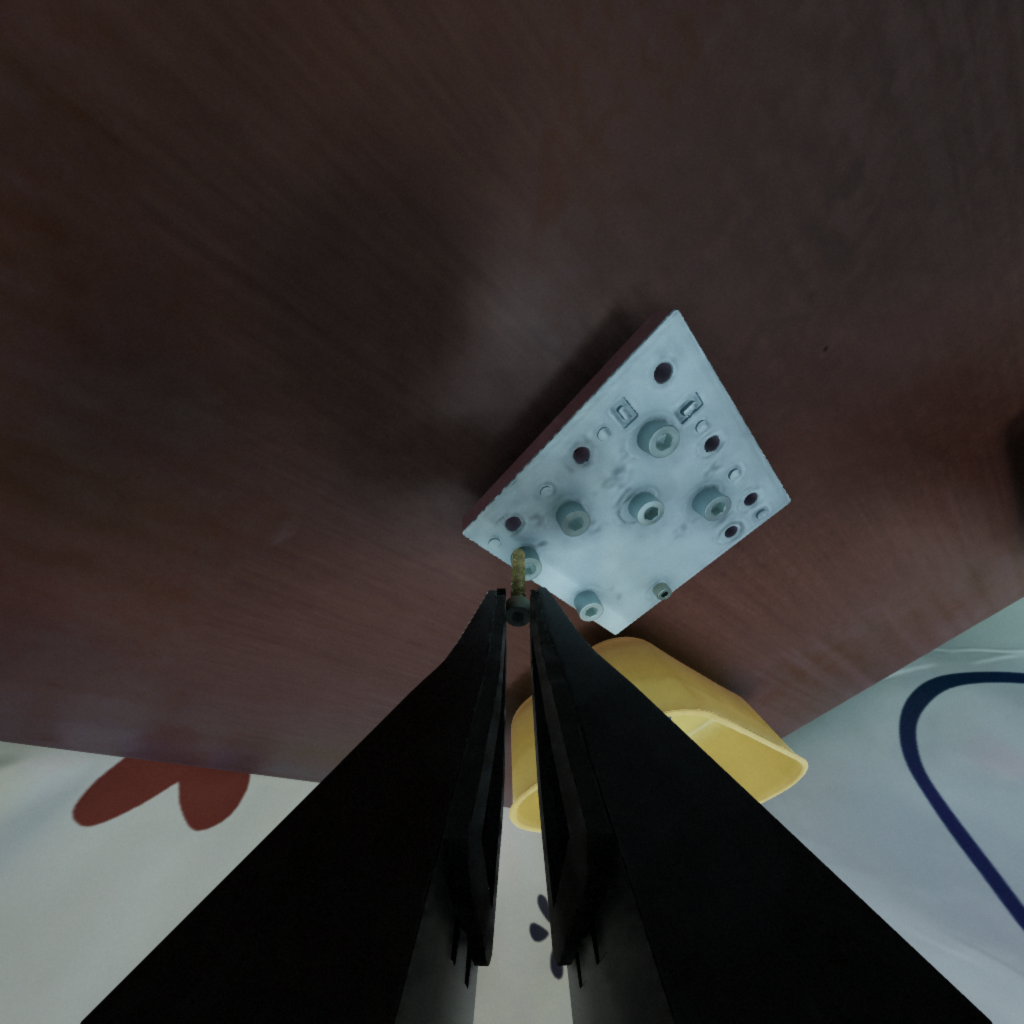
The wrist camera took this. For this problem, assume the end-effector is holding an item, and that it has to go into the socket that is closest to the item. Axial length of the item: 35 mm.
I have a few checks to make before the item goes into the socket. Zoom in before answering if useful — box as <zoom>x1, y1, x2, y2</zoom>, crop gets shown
<zoom>450, 480, 580, 610</zoom>
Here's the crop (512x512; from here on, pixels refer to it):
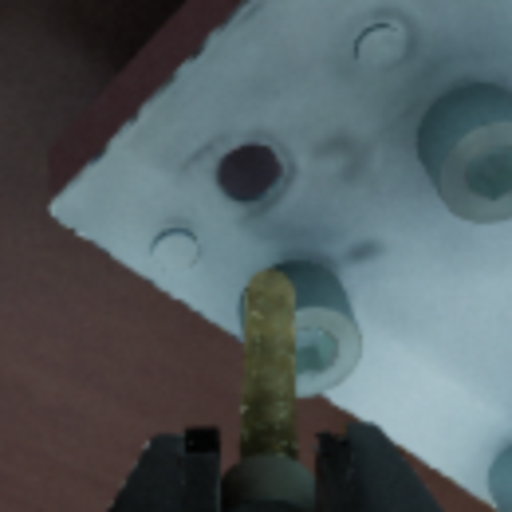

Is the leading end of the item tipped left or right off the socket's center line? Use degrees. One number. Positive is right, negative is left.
9

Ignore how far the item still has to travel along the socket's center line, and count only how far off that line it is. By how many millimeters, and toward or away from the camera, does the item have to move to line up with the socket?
6.9 mm toward the camera.

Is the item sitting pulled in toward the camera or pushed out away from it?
Pushed out away from the camera, 6.9 mm.

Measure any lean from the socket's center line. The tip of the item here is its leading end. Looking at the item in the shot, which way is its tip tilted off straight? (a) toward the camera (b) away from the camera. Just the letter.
b
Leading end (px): (270, 283)
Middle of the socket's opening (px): (249, 172)
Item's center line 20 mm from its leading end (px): (269, 411)
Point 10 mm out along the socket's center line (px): (265, 224)
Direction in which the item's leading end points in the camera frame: [0.02, -0.44, 0.90]
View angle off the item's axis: 33°
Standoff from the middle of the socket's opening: 1.04 cm
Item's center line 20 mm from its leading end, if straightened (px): (309, 418)
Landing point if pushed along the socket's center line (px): (254, 227)
